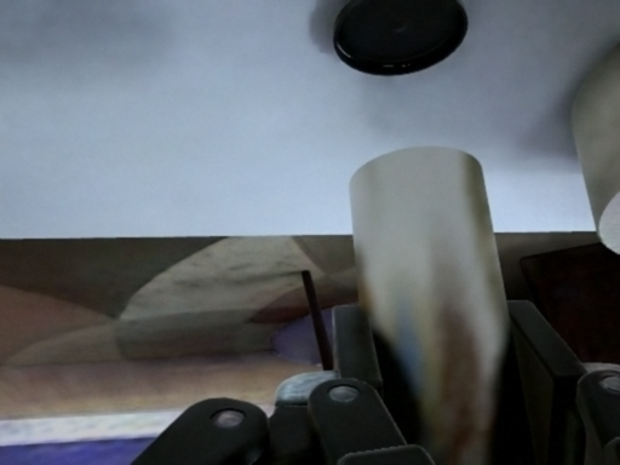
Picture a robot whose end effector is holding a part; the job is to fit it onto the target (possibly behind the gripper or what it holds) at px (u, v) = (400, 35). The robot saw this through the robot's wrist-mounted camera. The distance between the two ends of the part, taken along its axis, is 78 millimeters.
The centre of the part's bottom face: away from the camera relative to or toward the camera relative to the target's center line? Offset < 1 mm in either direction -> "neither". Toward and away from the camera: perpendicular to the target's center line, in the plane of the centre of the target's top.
away
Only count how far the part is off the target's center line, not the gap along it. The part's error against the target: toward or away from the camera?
Away
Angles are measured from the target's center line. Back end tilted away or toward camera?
toward
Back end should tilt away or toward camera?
away
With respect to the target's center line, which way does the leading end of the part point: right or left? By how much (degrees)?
right, 0.6°
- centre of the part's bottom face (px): (415, 182)
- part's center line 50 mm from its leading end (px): (443, 391)
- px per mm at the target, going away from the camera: 2.6
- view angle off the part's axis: 61.2°
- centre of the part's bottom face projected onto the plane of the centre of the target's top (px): (397, 60)
